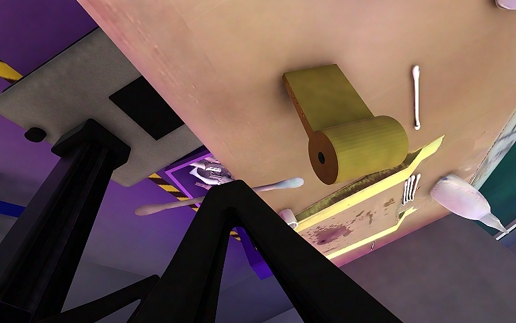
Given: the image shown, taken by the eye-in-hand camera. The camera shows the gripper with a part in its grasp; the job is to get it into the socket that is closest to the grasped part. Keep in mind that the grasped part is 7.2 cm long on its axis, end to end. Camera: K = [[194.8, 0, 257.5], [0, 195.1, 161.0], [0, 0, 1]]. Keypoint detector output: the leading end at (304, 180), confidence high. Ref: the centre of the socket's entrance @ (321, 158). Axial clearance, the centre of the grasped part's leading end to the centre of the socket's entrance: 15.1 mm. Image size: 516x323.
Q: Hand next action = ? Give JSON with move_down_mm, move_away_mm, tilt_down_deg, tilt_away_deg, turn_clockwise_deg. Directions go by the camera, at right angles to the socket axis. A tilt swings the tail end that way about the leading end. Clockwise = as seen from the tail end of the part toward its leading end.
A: {"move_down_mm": -7.8, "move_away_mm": 8.9, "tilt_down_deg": 5, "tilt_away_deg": -9, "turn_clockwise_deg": 0}
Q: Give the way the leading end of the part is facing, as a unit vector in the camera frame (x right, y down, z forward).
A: [0.98, -0.18, -0.01]
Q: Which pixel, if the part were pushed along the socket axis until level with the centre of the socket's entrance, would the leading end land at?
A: (335, 171)
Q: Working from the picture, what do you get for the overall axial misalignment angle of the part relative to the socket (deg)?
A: 11
